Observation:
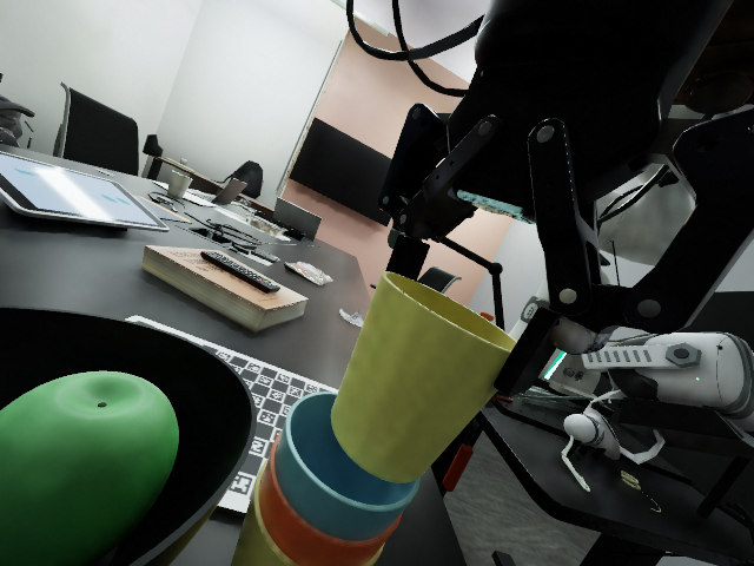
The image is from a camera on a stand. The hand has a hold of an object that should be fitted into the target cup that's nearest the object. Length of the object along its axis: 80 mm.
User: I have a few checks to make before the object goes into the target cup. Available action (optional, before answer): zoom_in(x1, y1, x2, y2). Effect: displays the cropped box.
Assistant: zoom_in(150, 176, 540, 566)
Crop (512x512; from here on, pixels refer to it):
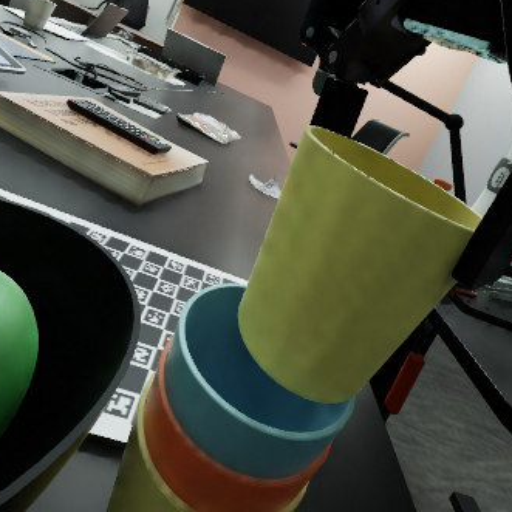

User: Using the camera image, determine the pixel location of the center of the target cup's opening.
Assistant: (270, 344)

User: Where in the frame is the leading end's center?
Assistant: (299, 339)

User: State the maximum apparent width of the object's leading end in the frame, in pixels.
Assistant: 147 px

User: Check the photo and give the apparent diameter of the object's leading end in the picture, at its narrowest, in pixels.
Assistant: 86 px

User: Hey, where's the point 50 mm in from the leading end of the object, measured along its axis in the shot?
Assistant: (357, 240)

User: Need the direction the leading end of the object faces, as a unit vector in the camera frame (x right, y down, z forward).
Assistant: [-0.45, 0.87, 0.17]

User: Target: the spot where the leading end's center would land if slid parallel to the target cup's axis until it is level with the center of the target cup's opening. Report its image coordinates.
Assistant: (293, 352)

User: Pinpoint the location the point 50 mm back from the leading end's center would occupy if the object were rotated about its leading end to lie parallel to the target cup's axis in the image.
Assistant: (354, 236)

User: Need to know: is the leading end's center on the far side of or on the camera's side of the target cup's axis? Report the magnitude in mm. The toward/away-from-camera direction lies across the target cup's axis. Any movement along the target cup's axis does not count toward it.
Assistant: far side, 4.0 mm

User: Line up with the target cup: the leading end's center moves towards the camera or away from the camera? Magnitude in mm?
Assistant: towards, 4.0 mm

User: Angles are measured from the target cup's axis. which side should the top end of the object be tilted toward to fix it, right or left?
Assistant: left

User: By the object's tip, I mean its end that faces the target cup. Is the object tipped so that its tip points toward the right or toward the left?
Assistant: Its tip points toward the left.

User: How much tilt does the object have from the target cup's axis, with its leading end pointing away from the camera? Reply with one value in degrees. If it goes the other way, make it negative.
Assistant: +2

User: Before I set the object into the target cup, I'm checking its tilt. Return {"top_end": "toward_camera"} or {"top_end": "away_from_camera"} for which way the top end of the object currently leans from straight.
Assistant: {"top_end": "toward_camera"}
